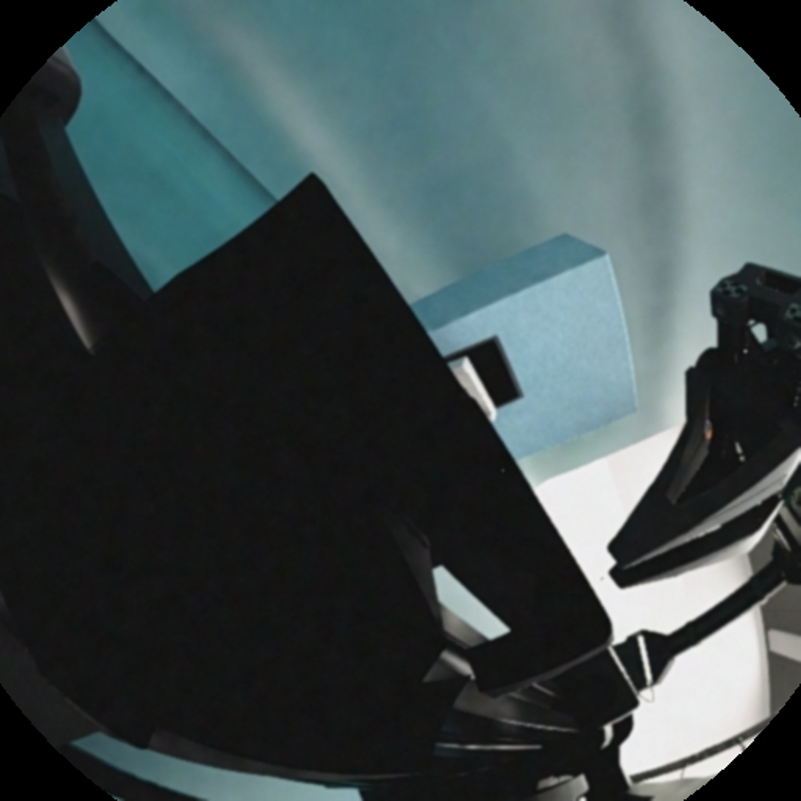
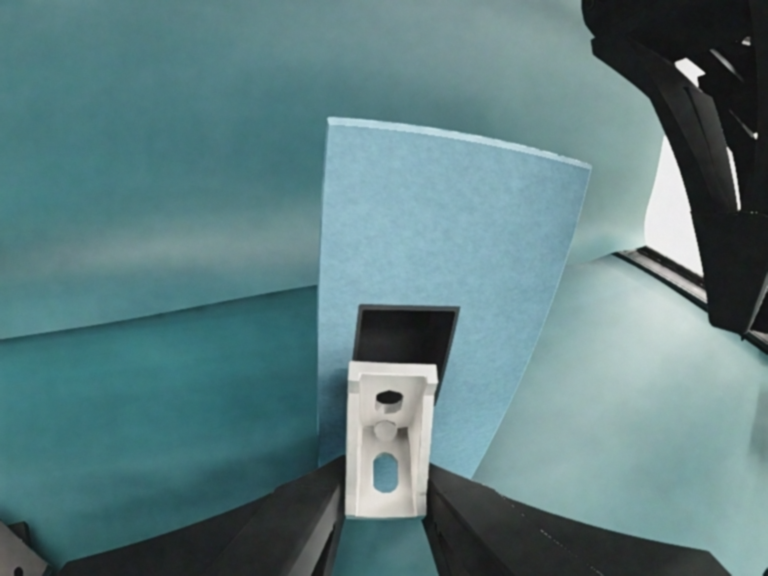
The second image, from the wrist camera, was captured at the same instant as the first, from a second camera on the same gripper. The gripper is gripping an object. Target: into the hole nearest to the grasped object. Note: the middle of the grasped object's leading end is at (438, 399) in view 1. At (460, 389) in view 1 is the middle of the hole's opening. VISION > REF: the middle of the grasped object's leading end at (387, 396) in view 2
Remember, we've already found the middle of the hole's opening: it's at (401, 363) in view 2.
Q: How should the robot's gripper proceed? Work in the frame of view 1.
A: Tilt the object's rear end 14 deg to the right, pivoting on its leading end. Turn it 4 deg clockwise, as seen from its rear end. Move the object 6.4 mm to the right and 1.3 mm away from the viewer. Then slide it straight in.
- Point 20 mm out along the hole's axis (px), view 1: (464, 433)
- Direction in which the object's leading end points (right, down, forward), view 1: [0.33, -0.57, 0.75]
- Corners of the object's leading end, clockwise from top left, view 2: (346, 361), (438, 364), (419, 422), (348, 420)
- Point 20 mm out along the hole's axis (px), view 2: (418, 424)
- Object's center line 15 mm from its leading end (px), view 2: (388, 453)
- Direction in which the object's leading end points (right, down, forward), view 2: [0.00, -0.65, 0.76]
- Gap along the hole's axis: 6.4 mm
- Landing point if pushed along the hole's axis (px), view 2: (384, 379)
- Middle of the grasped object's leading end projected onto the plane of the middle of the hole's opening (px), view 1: (438, 387)
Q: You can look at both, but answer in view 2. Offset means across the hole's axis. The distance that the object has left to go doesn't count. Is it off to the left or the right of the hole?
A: left
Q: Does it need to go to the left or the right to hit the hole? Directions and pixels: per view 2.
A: right
